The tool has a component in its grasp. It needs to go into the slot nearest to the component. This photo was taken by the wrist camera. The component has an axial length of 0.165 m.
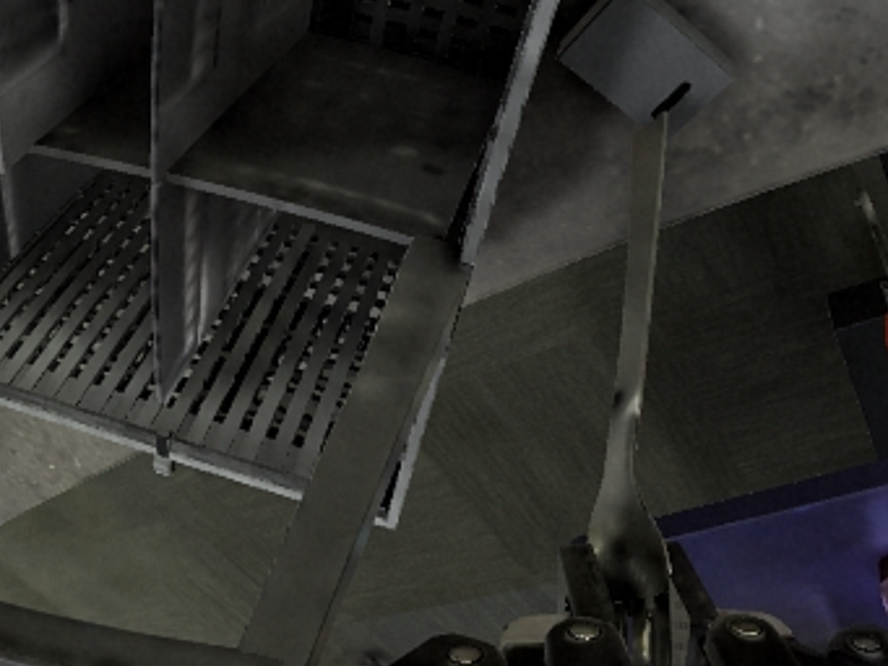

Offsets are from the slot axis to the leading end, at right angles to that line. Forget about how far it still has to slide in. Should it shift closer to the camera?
Yes
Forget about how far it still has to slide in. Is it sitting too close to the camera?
No
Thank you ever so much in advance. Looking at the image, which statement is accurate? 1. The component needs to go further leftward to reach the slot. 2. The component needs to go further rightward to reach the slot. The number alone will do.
2
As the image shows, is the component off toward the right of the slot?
No
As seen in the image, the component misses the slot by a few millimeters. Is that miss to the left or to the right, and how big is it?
To the left, 6 mm
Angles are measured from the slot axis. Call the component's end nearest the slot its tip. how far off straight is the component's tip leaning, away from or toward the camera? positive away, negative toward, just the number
-18°
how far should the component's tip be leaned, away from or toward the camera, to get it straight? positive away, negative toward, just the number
+18°
